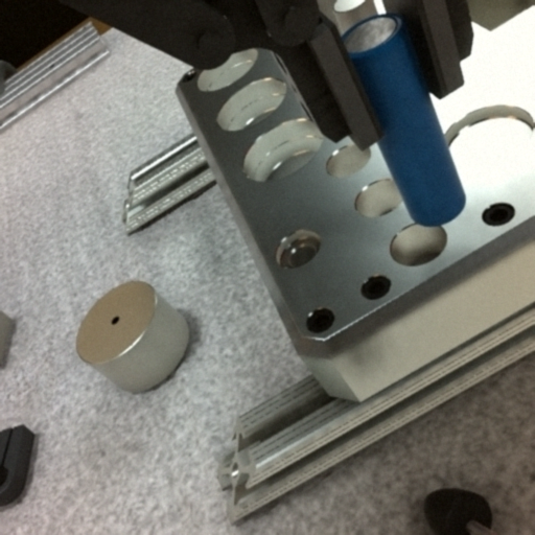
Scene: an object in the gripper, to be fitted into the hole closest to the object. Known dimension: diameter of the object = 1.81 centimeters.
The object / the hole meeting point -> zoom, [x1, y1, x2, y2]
[205, 30, 535, 360]
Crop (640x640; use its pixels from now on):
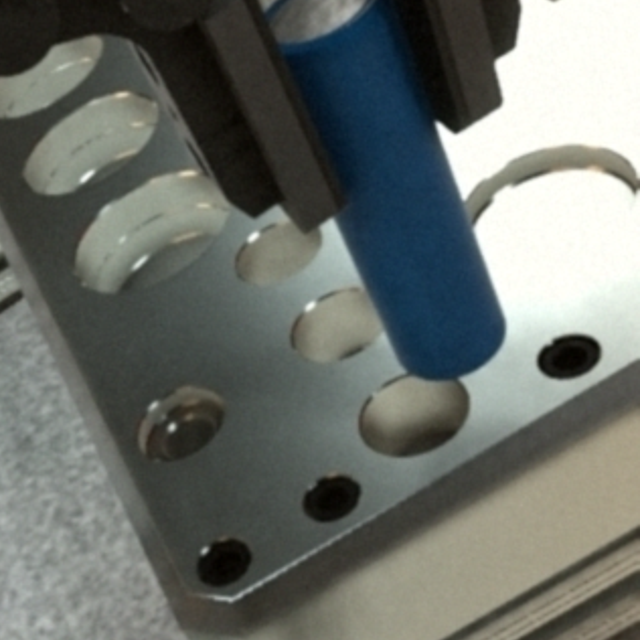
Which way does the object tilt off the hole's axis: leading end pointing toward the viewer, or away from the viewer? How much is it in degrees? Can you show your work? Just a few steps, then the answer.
If it were straight, the object would be seen about 46° from end-on
It's seen about 47° from end-on
Its upper end leans 47 - 46 = 1° away from the viewer, so its leading end points toward the viewer
Answer: toward, 1°
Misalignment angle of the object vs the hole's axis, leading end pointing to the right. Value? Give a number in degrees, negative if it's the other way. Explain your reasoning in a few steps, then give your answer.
Leading end at (451, 341)
50 mm back along its center line: (351, 93)
If it were straight, that would be at (356, 92)
The difference has a component of 4.9 px to the left
At about 7.69 px/mm, that's 4.9 / 7.69 = 0.6 mm
Its upper end leans asin(0.6 / 50) = 1° that way, so its leading end points to the right
Answer: 1
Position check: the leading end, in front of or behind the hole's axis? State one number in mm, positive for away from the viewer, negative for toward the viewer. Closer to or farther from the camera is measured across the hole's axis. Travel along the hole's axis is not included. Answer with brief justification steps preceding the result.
Leading end at (451, 341), hole at (413, 413)
Gap along the axis ≈ 11.6 mm
Pushed straight in, it lands at (469, 387)
Its miss has a component of 3.1 px away from the viewer
Scale that way ≈ 4.23 px/mm
Offset = 3.1 / 4.23 = 0.7 mm
Answer: 0.7
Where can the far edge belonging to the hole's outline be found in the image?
(399, 377)
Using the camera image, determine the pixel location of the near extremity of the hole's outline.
(427, 451)
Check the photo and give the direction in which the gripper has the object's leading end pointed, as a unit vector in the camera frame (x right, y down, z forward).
[0.45, 0.61, 0.65]
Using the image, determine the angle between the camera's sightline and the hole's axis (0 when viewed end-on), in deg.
44°
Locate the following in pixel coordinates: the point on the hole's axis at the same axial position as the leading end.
(393, 368)
